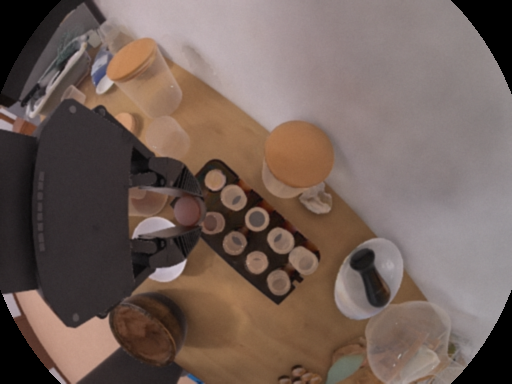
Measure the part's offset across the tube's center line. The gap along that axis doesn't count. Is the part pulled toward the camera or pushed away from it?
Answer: pushed
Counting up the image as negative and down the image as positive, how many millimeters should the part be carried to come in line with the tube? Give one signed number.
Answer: +13.2 mm
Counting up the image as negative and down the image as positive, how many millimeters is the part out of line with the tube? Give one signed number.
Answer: -13.2 mm
